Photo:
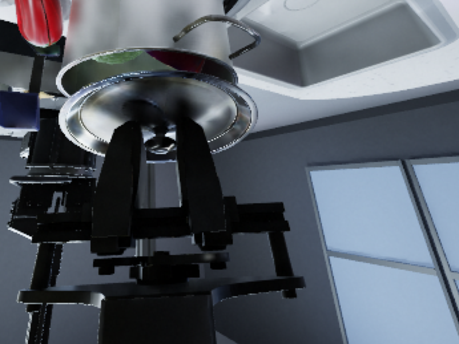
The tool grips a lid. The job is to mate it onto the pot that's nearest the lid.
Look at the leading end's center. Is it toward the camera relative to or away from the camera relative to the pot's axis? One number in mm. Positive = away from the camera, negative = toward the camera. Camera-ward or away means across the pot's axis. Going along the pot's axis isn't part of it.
1.7
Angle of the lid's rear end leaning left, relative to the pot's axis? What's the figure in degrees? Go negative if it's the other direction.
0
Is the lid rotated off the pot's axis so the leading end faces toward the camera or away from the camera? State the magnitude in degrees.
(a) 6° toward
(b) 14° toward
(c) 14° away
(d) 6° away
c
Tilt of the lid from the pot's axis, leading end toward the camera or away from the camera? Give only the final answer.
Away
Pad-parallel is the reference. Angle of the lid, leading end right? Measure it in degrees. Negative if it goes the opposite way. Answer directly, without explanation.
0
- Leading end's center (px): (160, 120)
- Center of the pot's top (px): (149, 91)
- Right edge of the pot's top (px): (235, 90)
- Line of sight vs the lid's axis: 62°
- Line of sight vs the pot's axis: 70°
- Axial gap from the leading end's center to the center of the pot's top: 15.8 mm
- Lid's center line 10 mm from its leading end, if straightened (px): (160, 140)
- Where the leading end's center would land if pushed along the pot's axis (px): (159, 92)
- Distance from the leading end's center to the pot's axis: 5.6 mm
